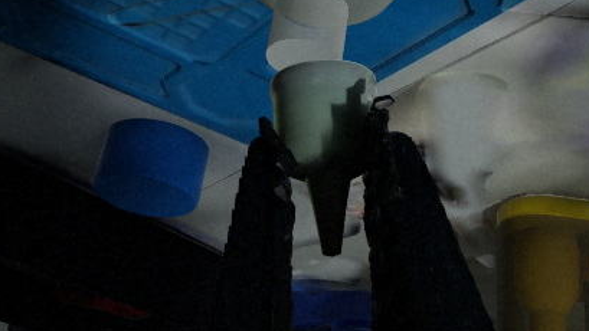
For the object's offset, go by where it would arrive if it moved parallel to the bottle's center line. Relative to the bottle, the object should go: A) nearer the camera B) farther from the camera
B

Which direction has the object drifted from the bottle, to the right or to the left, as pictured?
It has drifted to the right.

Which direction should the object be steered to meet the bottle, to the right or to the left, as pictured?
It should be steered to the left.

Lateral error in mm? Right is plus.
3 mm

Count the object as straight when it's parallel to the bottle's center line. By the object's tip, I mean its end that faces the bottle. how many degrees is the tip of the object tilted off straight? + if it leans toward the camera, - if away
+5°

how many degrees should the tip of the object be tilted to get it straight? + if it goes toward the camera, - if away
-5°

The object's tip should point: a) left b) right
b

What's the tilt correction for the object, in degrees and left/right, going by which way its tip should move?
10° right

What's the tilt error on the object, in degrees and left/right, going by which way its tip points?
10° left
